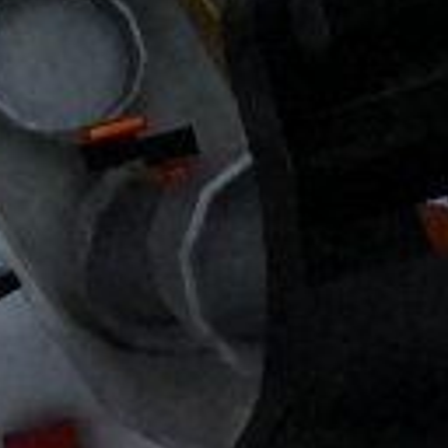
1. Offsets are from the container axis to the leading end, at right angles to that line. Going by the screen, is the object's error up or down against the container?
The error is up on the screen.

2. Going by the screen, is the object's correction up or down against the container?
The correction is down on the screen.
